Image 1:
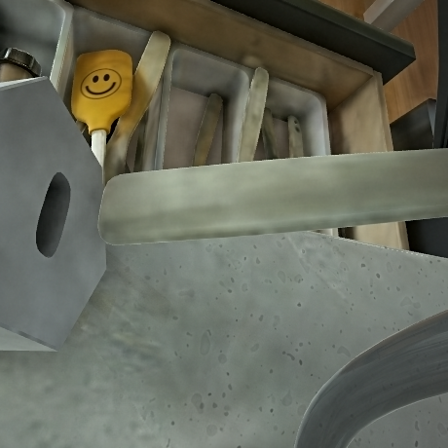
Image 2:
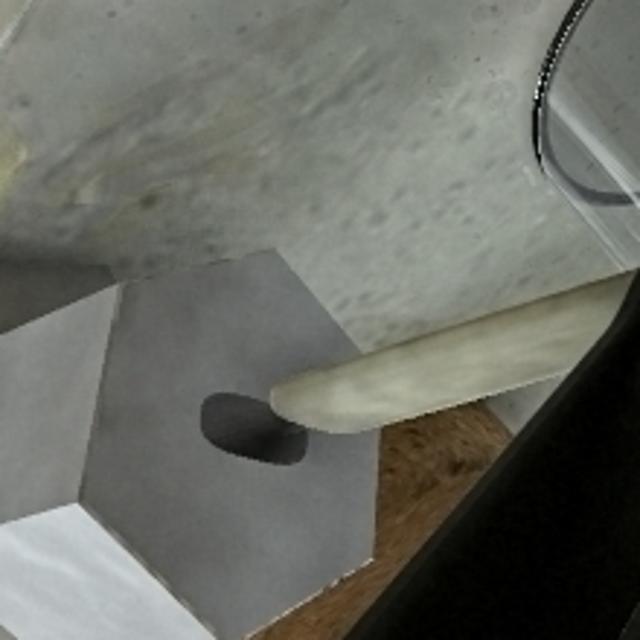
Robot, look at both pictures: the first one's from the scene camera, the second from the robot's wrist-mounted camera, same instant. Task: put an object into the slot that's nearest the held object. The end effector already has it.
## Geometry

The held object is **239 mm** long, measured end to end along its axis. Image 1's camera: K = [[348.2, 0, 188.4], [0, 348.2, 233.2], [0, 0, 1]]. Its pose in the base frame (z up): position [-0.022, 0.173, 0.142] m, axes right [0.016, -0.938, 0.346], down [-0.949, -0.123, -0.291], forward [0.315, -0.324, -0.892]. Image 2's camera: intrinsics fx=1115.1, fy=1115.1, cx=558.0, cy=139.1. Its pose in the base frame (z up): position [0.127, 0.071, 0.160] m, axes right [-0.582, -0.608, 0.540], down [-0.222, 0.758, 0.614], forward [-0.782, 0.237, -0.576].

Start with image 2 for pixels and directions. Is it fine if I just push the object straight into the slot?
Yes. It's lined up and straight, so guide it straight in.
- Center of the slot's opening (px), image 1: (54, 213)
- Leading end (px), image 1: (104, 209)
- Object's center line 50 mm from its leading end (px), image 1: (339, 189)
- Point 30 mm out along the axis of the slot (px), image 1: (181, 205)
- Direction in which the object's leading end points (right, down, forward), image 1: [-0.98, 0.07, 0.18]
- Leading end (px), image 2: (307, 411)
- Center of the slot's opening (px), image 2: (256, 429)
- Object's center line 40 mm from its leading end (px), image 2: (508, 350)
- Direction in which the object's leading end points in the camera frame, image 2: [-0.79, 0.33, 0.52]
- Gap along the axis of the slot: 12 mm
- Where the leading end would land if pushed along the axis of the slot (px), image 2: (254, 427)
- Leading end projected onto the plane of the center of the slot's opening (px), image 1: (55, 212)
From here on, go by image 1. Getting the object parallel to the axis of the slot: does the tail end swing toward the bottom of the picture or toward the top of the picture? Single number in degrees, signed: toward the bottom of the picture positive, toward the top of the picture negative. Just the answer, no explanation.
1
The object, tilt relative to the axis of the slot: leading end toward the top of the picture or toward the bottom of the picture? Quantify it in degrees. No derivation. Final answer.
Down, 1 degree
